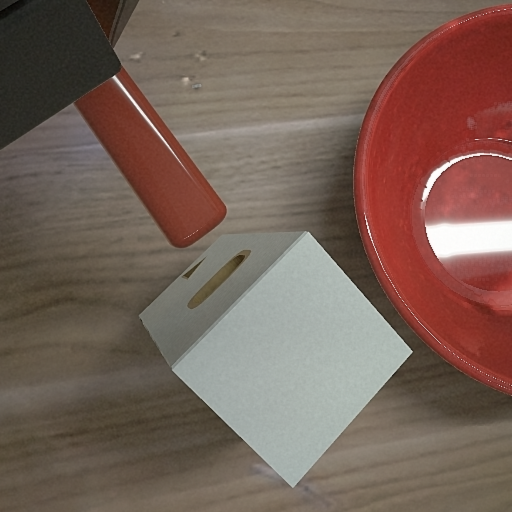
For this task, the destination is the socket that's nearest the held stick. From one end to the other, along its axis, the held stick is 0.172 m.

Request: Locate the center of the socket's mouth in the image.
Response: [218, 278]

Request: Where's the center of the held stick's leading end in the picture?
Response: [204, 234]

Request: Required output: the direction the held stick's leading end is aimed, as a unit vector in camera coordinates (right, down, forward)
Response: [0.55, 0.80, 0.24]

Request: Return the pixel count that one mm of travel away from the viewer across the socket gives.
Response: 0.7

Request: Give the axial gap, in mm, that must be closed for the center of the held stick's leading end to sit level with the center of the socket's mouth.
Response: 13.0 mm

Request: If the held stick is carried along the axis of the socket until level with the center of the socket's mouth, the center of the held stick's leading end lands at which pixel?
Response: [232, 265]

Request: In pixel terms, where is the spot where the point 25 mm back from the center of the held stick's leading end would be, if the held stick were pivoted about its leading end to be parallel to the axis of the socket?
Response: [146, 172]

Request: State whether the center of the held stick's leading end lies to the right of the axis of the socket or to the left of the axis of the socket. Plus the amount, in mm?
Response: 6.0 mm right

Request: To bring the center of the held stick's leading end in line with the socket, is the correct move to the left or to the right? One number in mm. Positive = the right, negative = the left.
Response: -6.0

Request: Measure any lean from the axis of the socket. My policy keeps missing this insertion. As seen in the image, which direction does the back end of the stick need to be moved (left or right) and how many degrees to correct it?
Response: Left, 7 degrees

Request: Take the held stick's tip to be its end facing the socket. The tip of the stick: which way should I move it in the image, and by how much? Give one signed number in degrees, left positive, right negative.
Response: -7°
